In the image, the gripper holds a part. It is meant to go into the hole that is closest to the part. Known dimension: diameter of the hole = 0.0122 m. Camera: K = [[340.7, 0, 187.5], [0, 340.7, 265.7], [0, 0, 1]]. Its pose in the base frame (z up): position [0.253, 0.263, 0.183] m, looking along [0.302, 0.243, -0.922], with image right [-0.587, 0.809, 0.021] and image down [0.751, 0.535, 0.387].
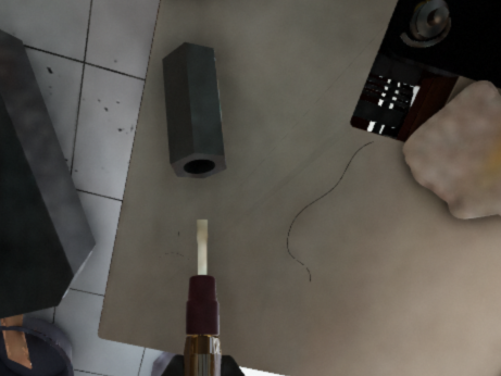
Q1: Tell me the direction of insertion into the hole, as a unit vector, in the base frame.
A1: [-0.65, -0.55, -0.53]

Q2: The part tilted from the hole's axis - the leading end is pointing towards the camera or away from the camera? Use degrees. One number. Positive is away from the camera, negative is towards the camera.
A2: 8

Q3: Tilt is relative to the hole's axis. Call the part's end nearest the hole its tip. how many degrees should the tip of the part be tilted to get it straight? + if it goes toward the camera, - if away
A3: +8°

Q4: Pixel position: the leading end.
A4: (202, 219)

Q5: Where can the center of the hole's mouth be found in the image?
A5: (199, 166)

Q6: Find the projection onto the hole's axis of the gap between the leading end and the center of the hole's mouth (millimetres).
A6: 21.0 mm

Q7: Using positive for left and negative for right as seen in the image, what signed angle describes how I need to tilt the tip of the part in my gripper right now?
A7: 5°

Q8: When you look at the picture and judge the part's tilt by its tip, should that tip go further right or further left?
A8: The tip should go further left.

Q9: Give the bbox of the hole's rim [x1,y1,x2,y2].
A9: [183, 159, 215, 173]

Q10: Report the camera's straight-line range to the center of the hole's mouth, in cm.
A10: 13.5 cm

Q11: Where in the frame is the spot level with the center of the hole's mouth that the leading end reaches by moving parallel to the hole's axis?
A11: (197, 166)

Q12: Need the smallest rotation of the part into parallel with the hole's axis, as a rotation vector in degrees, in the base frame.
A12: [-7, 4, 4]

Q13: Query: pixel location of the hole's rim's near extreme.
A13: (198, 159)

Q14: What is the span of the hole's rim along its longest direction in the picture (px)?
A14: 32 px

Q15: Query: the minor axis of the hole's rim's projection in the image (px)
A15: 14 px
